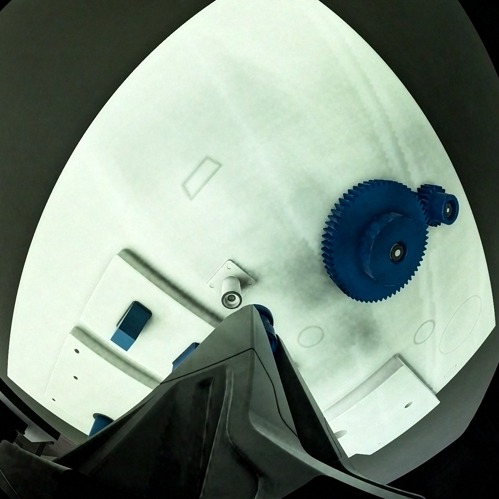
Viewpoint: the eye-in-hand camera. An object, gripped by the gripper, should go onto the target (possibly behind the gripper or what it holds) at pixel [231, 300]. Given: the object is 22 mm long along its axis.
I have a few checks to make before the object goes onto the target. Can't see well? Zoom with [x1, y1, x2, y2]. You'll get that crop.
[200, 260, 310, 370]
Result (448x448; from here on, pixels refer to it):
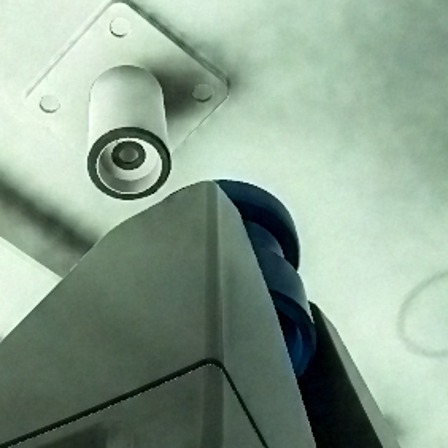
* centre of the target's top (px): [129, 166]
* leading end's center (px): [217, 242]
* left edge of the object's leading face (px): [138, 250]
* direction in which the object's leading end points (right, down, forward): [-0.07, -0.32, 0.94]
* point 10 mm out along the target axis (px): [131, 221]
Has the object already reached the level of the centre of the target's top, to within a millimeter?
no
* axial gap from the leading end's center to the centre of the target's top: 9.5 mm
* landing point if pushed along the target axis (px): [207, 190]
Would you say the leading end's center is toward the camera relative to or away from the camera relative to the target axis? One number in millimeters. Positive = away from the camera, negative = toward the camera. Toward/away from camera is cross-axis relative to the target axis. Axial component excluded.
3.8
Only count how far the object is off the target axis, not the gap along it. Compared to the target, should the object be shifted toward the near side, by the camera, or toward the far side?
Toward the near side, 3.8 mm.
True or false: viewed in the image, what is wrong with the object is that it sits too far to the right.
True
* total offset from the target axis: 8.5 mm
